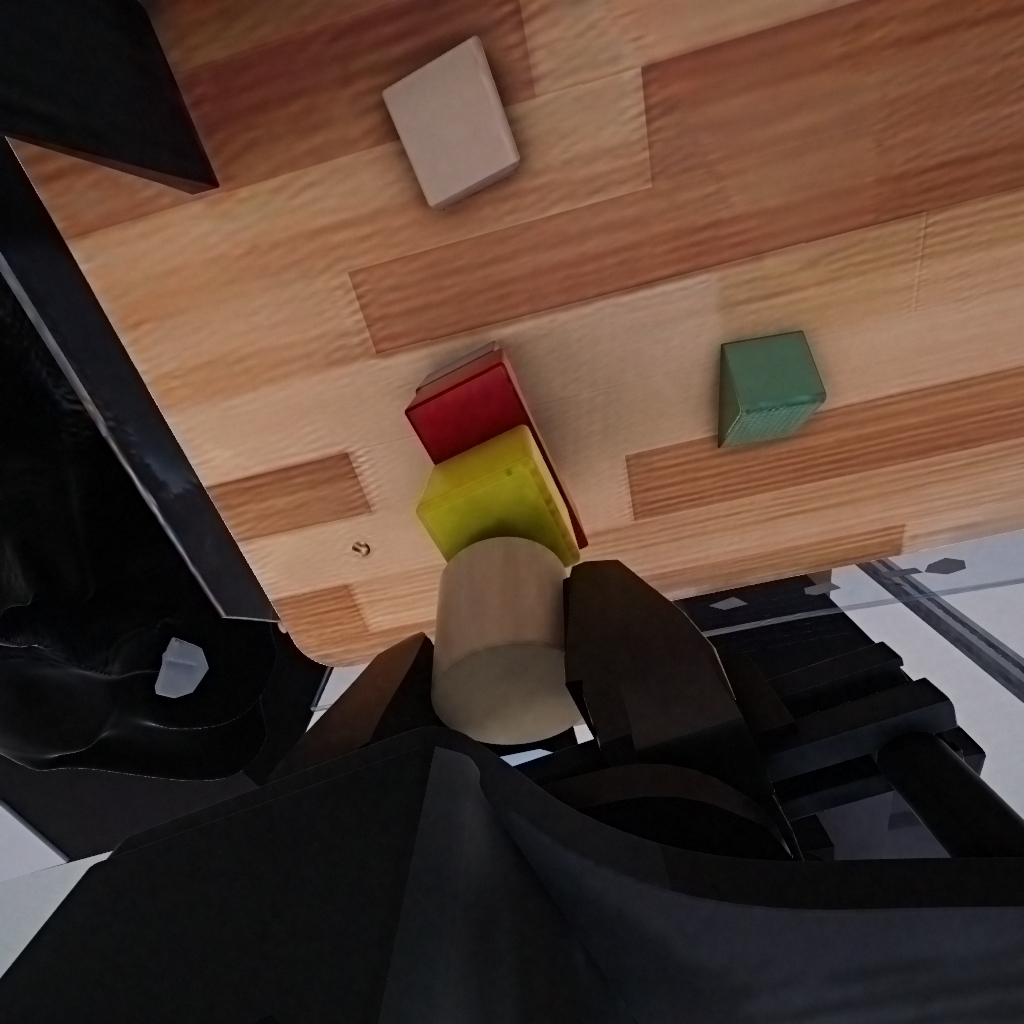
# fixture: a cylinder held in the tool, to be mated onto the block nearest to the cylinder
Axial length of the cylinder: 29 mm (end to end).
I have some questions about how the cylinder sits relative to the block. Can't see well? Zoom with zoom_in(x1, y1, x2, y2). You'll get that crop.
zoom_in(350, 390, 690, 730)
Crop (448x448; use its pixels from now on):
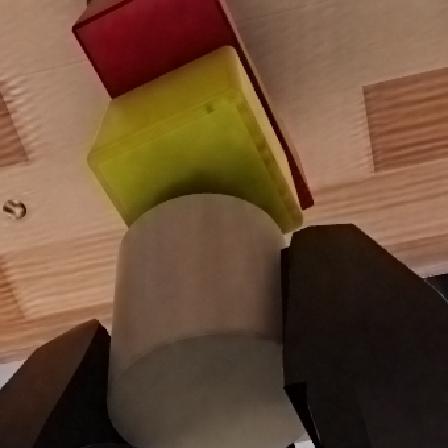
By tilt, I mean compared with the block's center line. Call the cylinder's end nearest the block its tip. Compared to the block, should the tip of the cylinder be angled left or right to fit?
Right.
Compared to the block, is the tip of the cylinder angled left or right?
Left.
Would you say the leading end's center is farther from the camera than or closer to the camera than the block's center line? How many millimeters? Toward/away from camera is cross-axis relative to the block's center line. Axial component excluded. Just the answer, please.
Farther, 10 mm
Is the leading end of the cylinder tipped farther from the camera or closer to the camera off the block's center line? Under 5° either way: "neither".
Closer
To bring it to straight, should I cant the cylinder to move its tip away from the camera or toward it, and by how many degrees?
Tip away from the camera, 6°
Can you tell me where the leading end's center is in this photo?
(202, 260)
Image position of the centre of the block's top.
(197, 196)
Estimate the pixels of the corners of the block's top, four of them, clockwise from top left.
(81, 162), (236, 90), (306, 228), (163, 287)
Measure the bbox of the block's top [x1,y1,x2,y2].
[81, 90, 306, 287]
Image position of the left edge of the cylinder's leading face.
(116, 264)
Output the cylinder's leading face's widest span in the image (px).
170 px
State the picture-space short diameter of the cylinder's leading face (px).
128 px
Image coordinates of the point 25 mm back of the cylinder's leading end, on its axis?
(214, 382)
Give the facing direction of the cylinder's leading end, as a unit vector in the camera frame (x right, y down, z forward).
[-0.08, -0.54, 0.84]
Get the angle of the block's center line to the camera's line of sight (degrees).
30°
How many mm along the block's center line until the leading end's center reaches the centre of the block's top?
5 mm
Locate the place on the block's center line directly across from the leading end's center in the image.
(196, 212)
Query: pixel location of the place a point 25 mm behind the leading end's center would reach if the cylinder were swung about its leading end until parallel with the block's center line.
(201, 369)
